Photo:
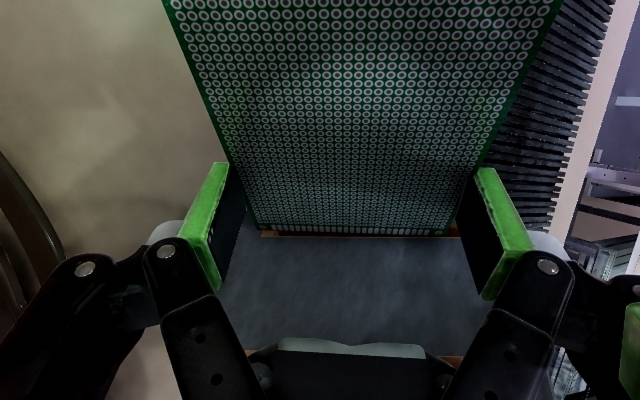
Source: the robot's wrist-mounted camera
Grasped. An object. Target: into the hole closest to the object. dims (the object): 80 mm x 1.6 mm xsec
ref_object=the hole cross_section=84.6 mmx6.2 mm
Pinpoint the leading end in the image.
(349, 231)
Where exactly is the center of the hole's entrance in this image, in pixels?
(371, 230)
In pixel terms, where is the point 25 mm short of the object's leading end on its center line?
(349, 200)
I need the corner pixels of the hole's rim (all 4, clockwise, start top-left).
(275, 223), (470, 224), (473, 237), (273, 236)
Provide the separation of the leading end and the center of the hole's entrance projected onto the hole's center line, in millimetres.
1
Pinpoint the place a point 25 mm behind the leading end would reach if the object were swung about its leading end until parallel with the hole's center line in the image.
(349, 199)
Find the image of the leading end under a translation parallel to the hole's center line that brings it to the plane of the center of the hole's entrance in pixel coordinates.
(349, 233)
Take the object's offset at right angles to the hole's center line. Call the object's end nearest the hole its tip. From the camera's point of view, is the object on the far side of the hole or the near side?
The near side
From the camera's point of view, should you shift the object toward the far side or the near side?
The far side
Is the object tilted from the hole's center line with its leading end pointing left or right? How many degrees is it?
1° left
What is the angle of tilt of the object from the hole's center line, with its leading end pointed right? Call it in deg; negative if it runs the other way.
-1
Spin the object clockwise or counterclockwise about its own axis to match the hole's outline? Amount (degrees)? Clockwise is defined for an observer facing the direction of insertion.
1° counterclockwise
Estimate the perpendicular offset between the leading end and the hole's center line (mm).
10
